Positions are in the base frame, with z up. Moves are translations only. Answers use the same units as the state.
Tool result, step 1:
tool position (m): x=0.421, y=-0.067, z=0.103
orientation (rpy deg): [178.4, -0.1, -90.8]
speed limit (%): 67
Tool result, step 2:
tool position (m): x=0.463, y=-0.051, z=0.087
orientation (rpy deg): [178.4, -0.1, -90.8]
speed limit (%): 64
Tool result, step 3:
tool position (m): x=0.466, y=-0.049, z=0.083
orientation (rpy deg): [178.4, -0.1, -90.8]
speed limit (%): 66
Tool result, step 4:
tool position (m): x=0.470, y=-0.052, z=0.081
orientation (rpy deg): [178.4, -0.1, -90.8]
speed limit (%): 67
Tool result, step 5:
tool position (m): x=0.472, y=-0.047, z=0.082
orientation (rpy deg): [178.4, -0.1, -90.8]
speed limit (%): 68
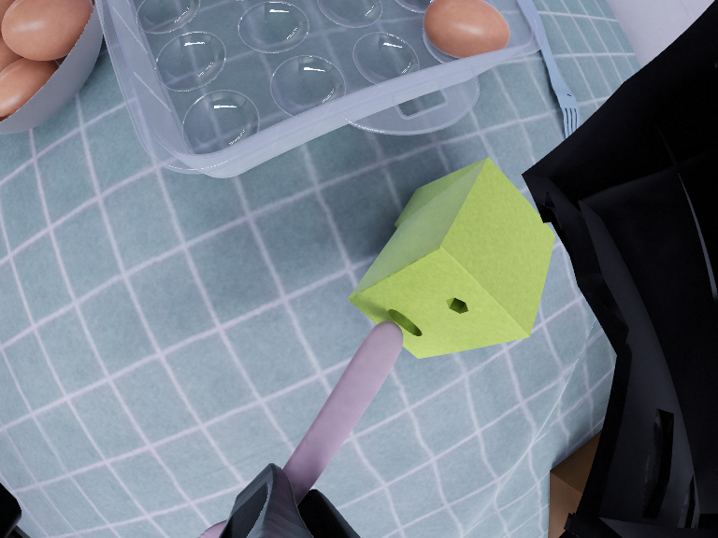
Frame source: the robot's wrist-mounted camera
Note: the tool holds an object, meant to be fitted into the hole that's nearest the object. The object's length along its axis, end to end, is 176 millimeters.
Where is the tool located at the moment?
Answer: x=0.472, y=-0.047, z=0.082
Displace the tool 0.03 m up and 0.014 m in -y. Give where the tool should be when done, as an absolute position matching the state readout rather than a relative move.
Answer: x=0.472, y=-0.061, z=0.112
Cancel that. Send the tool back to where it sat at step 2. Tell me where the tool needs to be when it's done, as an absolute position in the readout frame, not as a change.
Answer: x=0.463, y=-0.051, z=0.087
